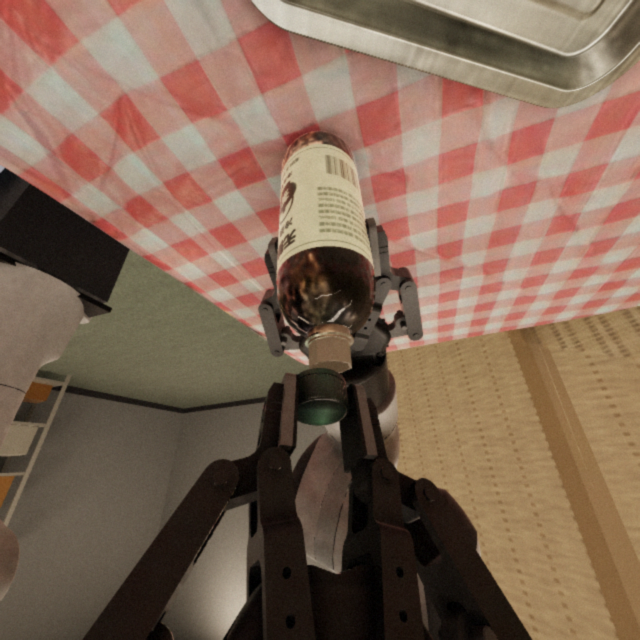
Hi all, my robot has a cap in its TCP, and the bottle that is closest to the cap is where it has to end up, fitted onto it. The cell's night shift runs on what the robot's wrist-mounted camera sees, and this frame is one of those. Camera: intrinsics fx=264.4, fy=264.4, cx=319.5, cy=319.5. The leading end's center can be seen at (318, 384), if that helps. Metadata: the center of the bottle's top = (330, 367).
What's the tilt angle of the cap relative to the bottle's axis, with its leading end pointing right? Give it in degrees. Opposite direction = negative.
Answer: 0
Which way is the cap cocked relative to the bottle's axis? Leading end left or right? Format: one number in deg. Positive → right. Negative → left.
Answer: 0
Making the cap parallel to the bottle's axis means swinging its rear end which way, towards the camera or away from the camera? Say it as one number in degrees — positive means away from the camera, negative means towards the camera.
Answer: 20
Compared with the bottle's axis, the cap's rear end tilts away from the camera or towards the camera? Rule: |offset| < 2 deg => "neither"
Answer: towards
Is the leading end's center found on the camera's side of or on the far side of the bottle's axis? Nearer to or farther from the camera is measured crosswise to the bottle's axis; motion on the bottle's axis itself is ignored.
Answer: far side
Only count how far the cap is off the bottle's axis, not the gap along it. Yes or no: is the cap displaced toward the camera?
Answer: No
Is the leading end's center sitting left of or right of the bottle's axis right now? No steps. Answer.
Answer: left
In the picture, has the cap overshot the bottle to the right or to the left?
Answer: It has overshot to the left.
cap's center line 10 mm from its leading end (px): (319, 400)
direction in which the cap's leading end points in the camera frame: [-0.03, -0.66, 0.75]
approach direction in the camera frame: [-0.04, -0.87, 0.48]
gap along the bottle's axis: 0.8 cm
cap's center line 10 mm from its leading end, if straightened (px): (319, 402)
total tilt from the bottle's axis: 20 deg
